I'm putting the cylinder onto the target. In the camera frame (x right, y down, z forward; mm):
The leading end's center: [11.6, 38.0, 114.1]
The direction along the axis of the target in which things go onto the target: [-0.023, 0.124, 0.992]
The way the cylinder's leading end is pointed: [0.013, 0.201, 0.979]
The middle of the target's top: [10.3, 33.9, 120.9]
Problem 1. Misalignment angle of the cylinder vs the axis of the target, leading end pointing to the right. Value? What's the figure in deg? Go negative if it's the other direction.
2
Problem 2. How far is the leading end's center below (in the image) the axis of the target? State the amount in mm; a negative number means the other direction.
5.0
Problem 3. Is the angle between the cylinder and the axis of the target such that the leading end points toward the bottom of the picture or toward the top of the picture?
Down
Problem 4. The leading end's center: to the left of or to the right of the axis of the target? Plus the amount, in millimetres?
1.2 mm right
